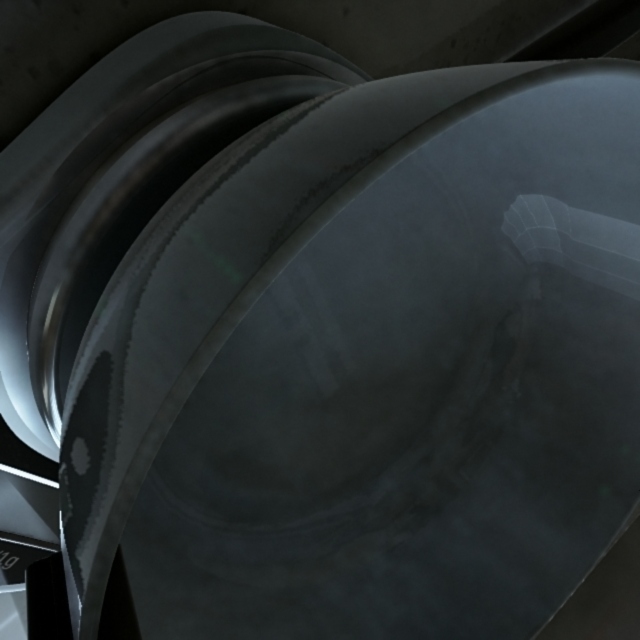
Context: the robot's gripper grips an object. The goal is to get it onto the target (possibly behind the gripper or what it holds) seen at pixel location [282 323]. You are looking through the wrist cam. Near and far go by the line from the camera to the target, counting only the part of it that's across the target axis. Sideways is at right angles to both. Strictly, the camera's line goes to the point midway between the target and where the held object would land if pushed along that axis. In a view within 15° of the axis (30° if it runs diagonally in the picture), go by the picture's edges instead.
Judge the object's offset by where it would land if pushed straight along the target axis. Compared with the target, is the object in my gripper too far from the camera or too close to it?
It's too far from the camera.
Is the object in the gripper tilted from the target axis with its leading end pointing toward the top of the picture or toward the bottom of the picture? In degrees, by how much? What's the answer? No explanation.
down, 0.6°
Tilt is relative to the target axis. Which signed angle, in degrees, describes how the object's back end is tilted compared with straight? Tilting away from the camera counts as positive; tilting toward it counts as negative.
-10.2°
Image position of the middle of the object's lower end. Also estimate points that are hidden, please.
[327, 357]
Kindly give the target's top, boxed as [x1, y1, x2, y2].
[45, 87, 438, 501]
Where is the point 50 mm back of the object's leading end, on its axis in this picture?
[440, 449]
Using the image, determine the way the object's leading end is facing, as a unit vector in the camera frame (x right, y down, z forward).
[-0.54, -0.41, 0.73]
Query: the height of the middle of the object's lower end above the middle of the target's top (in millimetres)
14.4 mm
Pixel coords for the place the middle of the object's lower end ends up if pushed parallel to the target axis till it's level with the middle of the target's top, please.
[299, 333]
